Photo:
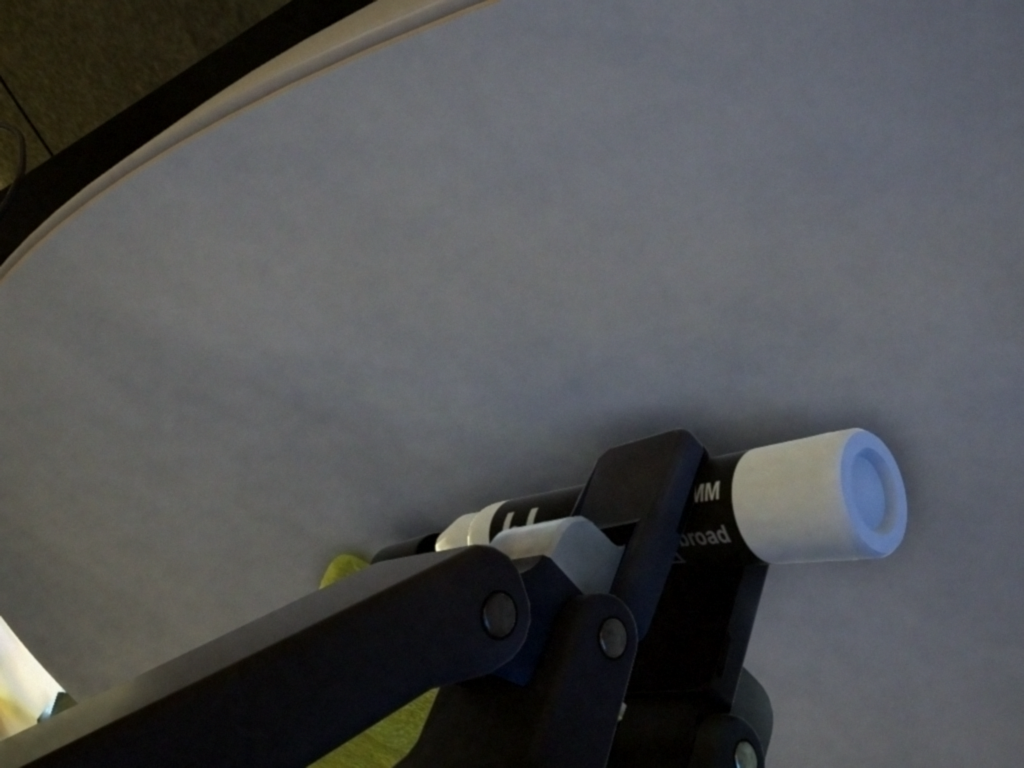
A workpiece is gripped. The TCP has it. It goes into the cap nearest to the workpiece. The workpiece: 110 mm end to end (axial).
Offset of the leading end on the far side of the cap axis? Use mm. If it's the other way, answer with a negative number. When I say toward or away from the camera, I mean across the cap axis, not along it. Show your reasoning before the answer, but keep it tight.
Leading end at (449, 547), cap at (439, 561)
Gap along the axis ≈ 8.6 mm
Pushed straight in, it lands at (431, 554)
Its miss has a component of 5.3 px closer to the camera
Scale that way ≈ 3.35 px/mm
Offset = 5.3 / 3.35 = 1.6 mm
Answer: -1.6
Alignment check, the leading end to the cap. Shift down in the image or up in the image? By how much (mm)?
Down, 2.5 mm
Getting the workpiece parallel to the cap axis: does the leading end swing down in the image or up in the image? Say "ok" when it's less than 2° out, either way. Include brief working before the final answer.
Leading end at (449, 547)
50 mm back along its center line: (587, 529)
If it were straight, that would be at (580, 496)
The difference has a component of 33.5 px down in the image
At about 5.09 px/mm, that's 33.5 / 5.09 = 6.6 mm
Its tail end leans asin(6.6 / 50) = 8° that way, so its leading end points up in the image
Answer: Down
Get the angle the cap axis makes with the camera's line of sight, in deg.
33°
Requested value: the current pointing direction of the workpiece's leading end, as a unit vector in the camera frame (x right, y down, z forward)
[-0.61, 0.23, 0.76]
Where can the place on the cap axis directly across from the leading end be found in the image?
(457, 555)
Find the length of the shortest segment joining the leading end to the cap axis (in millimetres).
2.9 mm
